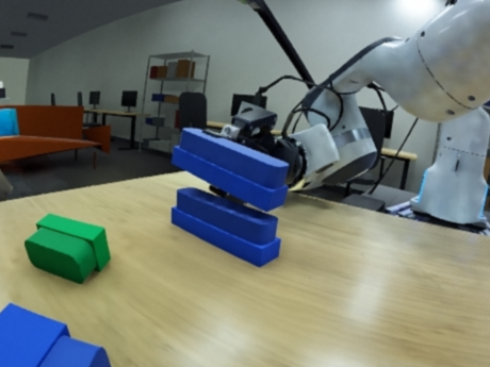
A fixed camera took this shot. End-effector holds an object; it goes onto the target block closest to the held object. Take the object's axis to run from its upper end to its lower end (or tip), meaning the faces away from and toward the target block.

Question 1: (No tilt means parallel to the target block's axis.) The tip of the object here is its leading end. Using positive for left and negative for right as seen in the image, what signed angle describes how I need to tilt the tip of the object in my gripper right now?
-7°

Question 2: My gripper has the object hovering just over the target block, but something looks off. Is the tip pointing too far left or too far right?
Too far left.

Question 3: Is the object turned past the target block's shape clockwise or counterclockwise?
counterclockwise

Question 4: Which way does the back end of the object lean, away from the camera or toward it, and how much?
Toward the camera, 6 degrees.

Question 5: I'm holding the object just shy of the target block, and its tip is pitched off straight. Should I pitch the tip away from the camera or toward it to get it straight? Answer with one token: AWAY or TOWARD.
TOWARD
